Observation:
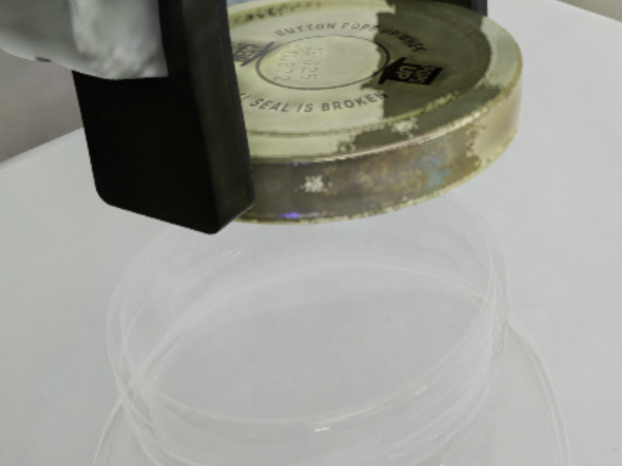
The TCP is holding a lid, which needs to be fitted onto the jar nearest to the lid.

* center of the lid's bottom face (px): [330, 114]
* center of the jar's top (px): [312, 270]
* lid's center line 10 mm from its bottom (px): [325, 60]
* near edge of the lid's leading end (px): [348, 222]
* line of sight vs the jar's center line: 49°
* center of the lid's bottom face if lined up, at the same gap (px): [301, 189]
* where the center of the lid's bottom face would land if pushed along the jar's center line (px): [338, 188]
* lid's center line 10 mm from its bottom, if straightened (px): [324, 62]
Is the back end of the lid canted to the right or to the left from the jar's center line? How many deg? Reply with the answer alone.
1° right
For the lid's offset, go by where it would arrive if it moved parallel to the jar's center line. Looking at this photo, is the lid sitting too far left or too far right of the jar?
It's sitting too far right.
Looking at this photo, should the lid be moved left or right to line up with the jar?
It should be moved left.
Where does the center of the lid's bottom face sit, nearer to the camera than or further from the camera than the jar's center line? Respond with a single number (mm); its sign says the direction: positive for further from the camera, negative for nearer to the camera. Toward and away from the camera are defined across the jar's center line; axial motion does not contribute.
20.4
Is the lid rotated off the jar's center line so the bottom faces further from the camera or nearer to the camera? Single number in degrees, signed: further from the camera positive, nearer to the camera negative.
-4
